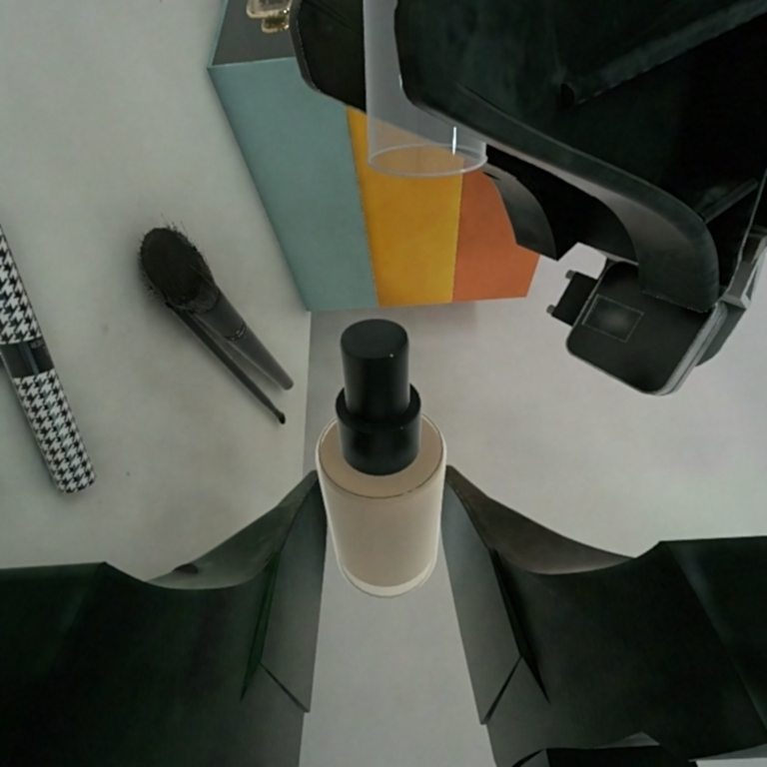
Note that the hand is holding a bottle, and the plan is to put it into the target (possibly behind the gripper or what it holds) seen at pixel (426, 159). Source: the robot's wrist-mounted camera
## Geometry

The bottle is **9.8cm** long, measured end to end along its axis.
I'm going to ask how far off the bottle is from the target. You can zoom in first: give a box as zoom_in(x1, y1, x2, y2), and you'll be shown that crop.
zoom_in(160, 30, 630, 500)
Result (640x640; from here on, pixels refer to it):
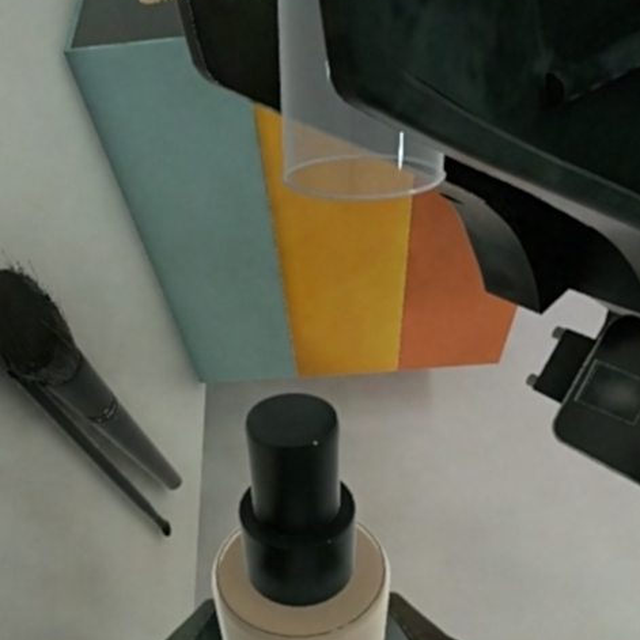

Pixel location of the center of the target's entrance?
(362, 176)

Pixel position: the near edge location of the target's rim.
(367, 198)

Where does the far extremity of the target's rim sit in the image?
(358, 158)

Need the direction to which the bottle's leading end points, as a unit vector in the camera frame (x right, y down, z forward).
[-0.03, -0.74, -0.67]

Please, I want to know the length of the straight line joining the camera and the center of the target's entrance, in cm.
9.5 cm

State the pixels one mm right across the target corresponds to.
7.2

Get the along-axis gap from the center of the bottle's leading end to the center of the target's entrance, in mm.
34

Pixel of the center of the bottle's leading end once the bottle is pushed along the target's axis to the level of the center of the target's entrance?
(277, 197)

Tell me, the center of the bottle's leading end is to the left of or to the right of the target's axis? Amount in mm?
11 mm left

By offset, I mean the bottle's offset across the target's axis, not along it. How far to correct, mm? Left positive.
-11 mm

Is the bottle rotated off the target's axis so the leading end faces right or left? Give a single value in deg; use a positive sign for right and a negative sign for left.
0.2

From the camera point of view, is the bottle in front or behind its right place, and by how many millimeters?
In front, 9 mm

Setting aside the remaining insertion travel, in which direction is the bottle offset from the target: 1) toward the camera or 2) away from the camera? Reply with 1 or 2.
1

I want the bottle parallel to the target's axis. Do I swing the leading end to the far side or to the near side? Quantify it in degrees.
1.6° to the far side

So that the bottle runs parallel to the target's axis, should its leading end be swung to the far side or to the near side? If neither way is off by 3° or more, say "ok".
ok
